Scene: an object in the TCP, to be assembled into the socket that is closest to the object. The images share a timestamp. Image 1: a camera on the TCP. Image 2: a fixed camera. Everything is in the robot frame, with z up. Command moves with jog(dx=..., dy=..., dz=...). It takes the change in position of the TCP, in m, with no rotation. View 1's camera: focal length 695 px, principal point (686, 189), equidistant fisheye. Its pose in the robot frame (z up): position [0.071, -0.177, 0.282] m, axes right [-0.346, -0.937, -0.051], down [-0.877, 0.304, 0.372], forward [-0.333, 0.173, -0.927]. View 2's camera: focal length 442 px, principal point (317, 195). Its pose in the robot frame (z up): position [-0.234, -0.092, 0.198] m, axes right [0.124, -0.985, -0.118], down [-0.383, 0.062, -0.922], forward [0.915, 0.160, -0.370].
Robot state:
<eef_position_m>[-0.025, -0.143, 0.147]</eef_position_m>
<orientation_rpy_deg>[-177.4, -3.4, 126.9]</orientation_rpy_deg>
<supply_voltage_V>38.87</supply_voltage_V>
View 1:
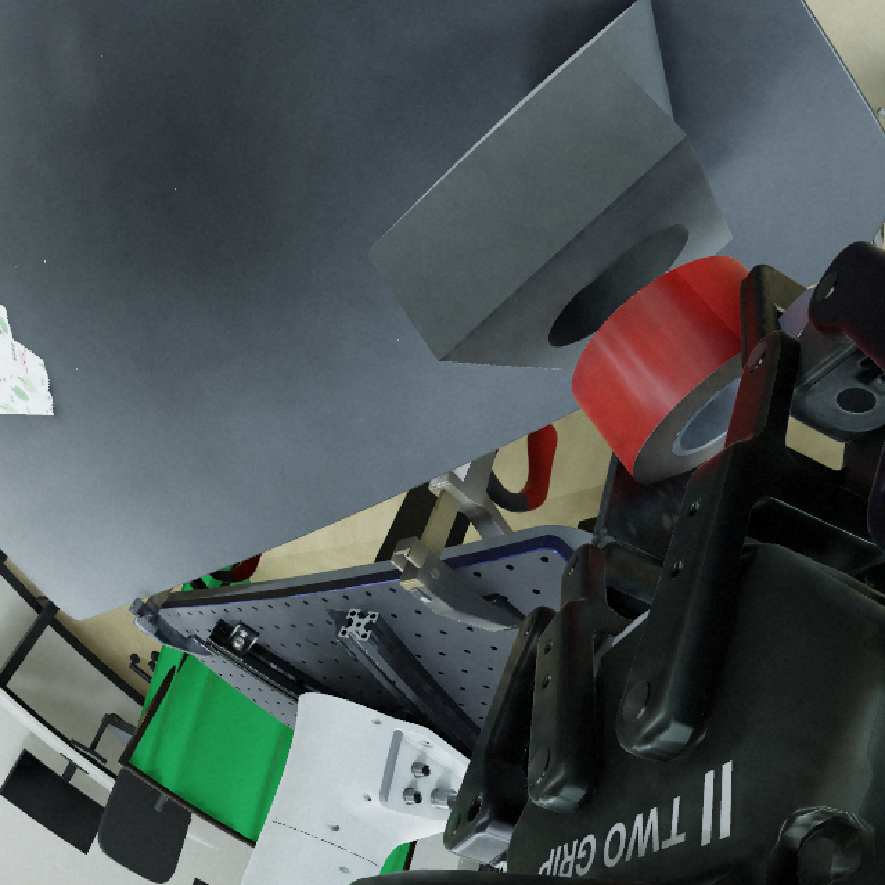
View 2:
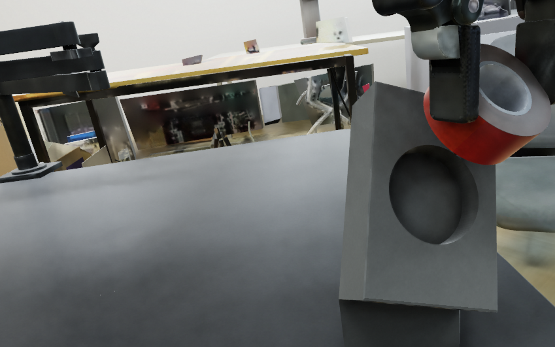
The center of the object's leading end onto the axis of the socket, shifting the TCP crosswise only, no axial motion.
jog(dx=-0.020, dy=0.006, dz=-0.025)

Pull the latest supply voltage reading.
38.87 V
